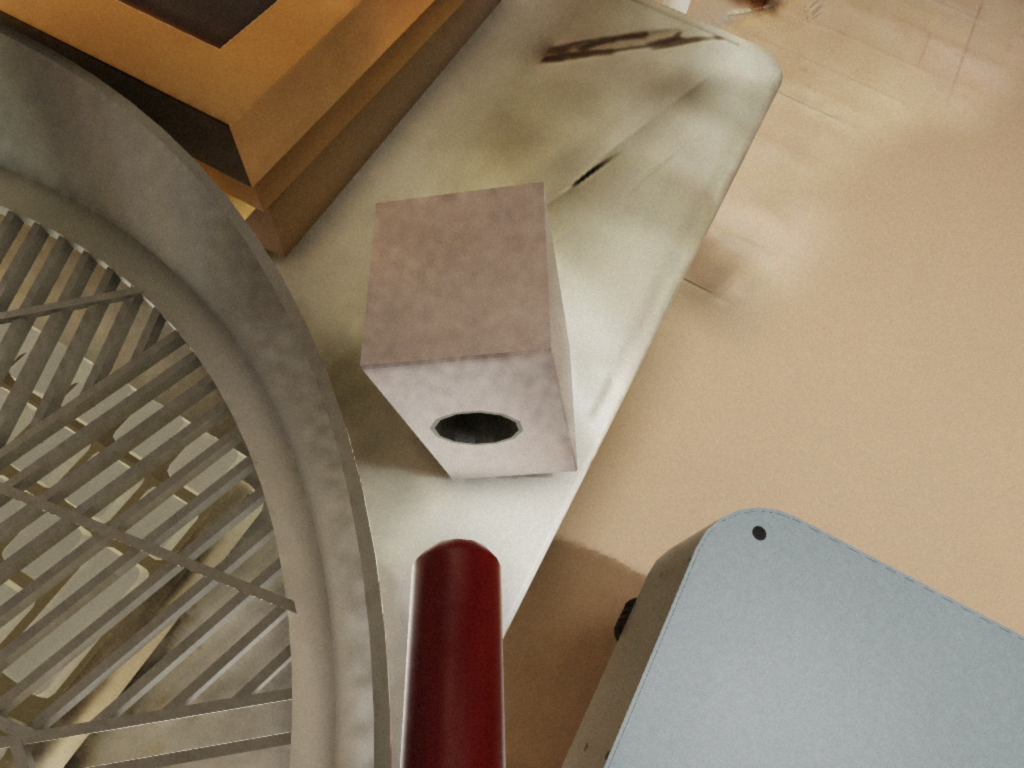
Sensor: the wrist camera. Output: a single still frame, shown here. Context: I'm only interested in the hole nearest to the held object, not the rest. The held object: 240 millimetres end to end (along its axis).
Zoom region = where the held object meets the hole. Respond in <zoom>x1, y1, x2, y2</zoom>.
<zoom>170, 188, 750, 768</zoom>
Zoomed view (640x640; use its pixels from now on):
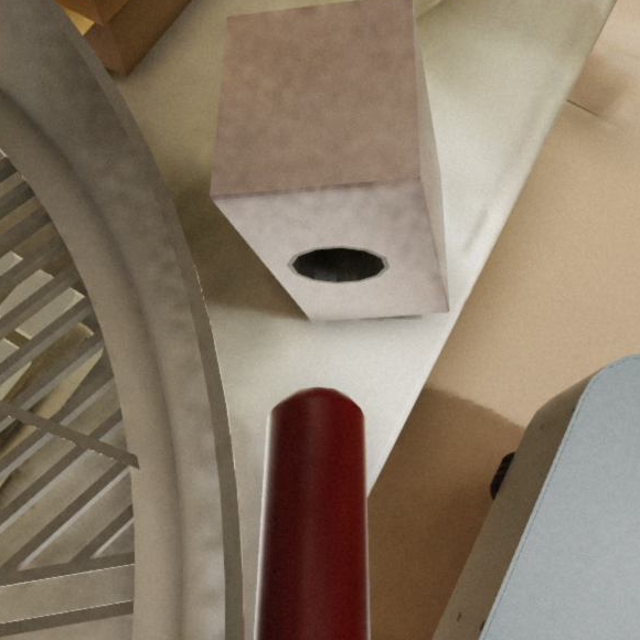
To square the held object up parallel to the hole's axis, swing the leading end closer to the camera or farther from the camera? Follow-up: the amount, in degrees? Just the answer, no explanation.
closer, 10°
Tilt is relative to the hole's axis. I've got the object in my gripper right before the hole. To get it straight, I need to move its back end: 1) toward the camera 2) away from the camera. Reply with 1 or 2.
2
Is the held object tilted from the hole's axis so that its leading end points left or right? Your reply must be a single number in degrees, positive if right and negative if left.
0
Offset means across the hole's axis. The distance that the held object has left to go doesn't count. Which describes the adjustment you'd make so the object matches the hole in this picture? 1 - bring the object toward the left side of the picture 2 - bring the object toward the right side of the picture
2
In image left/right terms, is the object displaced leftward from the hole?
Yes
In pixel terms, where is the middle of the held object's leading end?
[316, 399]
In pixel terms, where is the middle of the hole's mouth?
[338, 266]
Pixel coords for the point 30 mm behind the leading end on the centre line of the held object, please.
[314, 549]
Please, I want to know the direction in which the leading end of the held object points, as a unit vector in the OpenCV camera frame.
[-0.03, -0.81, 0.58]
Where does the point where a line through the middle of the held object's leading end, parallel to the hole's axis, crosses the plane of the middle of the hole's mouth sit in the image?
[319, 268]
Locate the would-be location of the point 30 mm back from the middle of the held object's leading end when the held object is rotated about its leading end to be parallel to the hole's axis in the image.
[313, 552]
